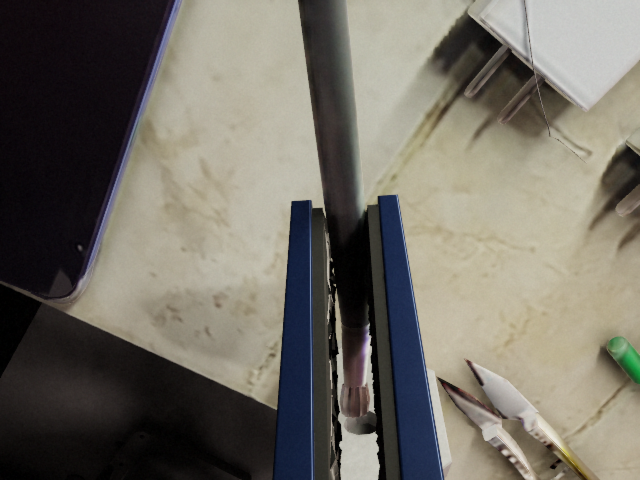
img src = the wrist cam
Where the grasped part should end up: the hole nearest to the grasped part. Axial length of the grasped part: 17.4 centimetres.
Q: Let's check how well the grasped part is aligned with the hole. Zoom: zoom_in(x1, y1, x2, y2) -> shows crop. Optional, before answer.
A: zoom_in(310, 340, 450, 480)
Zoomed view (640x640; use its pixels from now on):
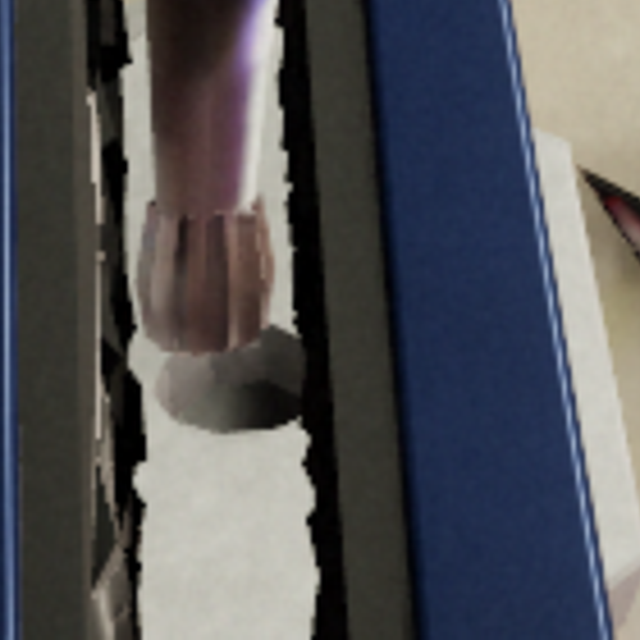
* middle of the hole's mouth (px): (242, 376)

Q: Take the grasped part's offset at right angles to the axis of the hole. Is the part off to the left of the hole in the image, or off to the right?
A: It's off to the left.

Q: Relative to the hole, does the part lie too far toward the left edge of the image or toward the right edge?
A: It lies too far toward the left edge.
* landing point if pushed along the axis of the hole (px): (214, 407)

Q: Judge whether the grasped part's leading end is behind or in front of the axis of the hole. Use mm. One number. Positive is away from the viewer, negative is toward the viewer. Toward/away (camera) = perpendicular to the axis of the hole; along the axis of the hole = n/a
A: -1.8

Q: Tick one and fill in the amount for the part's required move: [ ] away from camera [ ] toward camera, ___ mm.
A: Away from camera, 1.8 mm
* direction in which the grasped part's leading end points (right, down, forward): [0.07, 0.70, 0.71]

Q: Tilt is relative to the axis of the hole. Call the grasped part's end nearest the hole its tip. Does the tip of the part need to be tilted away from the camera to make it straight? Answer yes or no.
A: yes

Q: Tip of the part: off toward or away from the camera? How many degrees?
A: Toward, 10°

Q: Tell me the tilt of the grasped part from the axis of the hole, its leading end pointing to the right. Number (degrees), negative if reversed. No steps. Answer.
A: -1

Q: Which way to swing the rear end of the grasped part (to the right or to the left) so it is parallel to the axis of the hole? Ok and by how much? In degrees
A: 1° left
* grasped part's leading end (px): (207, 344)
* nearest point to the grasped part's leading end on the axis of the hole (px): (236, 311)
